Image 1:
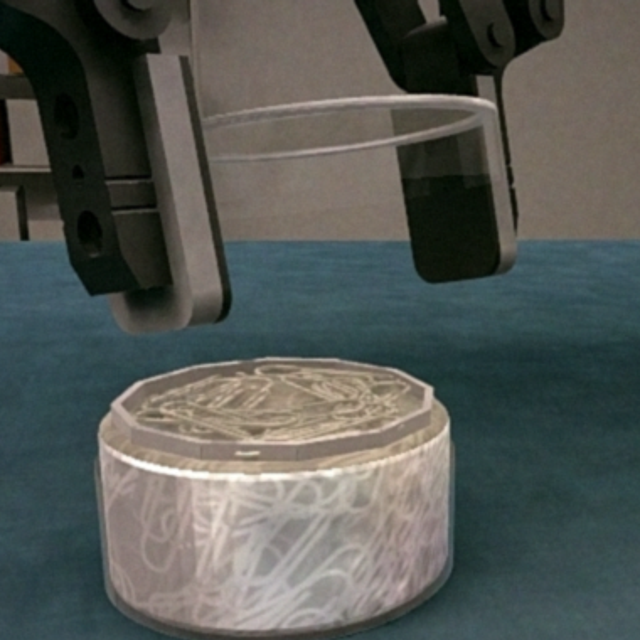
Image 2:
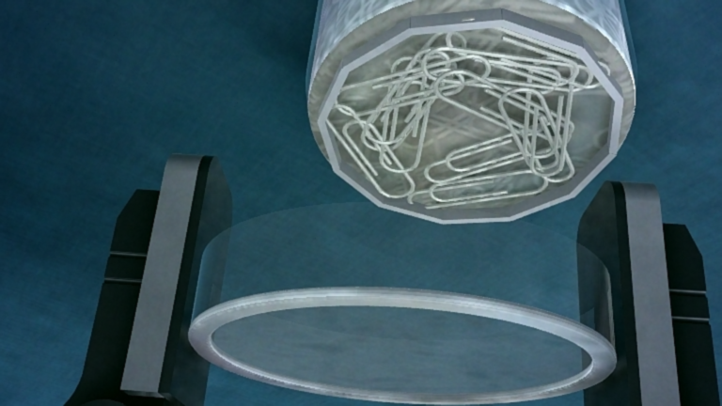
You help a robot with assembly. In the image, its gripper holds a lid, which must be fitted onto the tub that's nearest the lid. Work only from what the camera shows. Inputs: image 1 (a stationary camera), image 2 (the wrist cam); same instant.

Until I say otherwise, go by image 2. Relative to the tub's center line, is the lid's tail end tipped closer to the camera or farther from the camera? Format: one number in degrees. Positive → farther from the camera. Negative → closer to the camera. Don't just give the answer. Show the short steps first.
Leading end at [401, 286]
10 mm back along its center line: [398, 351]
If it were straight, that would be at [399, 346]
The difference has a component of 6.2 px farther from the camera
At about 3.06 px/mm, that's 6.2 / 3.06 = 2.0 mm
Its tail end leans asin(2.0 / 10) = 12° that way, so its leading end points closer to the camera
Answer: 12
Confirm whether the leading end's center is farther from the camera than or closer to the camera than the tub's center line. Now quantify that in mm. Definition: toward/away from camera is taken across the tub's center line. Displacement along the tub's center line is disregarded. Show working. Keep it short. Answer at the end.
Image 2: leading end at [401, 286], tub at [467, 138]
Image 1: leading end at [329, 199], tub at [279, 394]
Let g be the gap along the axis, d the offset away from image 2's camera, and s the offset to the right in image 2
s ≈ -10.4 mm
In image 2 it looks 22.5 mm out along the axis: 0.75 g + 0.67 d + 0.03 s = 22.5
In image 1 it looks 9.5 mm across the axis (right is positive): -0.69 d - 0.73 s = 9.5
Solving: g = 32.9 mm, d = -2.8 mm
Answer: 2.8 mm closer
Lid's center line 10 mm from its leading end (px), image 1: [320, 140]
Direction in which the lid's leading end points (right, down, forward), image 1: [0.13, 0.98, 0.16]
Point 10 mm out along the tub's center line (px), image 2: [467, 181]
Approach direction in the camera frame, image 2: [0.07, -0.80, 0.60]
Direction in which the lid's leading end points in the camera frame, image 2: [0.07, -0.90, 0.42]
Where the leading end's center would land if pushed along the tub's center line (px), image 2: [409, 127]
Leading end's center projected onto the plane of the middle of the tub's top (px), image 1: [333, 385]
